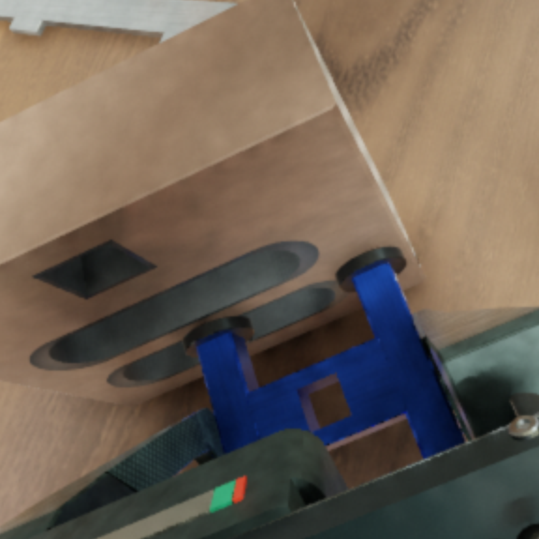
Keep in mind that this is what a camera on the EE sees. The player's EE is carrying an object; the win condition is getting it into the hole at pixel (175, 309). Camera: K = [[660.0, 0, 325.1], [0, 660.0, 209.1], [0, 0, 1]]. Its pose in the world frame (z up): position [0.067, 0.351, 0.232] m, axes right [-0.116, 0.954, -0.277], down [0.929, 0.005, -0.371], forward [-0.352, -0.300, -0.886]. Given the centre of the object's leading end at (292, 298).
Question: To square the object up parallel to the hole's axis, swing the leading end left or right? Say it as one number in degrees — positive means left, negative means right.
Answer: -0.9
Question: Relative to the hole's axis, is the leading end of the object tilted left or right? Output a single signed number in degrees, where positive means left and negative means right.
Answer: 0.9
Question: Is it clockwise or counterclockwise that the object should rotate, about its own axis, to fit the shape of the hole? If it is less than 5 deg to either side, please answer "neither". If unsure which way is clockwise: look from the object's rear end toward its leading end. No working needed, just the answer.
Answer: neither
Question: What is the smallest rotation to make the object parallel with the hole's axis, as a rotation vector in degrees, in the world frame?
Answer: [0, -1, -1]
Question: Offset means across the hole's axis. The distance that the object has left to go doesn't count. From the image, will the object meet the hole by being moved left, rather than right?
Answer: Yes
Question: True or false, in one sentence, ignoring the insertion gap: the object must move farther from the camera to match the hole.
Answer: False, it must not move farther from the camera.
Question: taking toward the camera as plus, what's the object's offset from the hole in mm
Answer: -13.1 mm
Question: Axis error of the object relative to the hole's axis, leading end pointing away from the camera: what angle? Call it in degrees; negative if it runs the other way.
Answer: -0.9
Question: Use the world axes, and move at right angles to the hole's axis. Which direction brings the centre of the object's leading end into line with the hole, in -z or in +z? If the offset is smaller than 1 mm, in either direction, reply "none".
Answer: +z
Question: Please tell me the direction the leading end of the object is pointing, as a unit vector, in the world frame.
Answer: [-0.89, -0.45, 0.02]
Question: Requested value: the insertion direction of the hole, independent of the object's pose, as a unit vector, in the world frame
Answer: [-0.90, -0.44, 0.00]
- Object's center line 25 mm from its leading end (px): (318, 374)
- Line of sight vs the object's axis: 70.5 deg
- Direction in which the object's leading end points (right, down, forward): [-0.33, -0.84, 0.43]
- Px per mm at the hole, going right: 3.6
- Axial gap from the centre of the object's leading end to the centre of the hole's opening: 2.1 mm
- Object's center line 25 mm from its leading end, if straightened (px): (317, 374)
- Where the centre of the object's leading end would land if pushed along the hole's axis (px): (290, 292)
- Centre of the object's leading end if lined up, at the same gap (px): (177, 316)
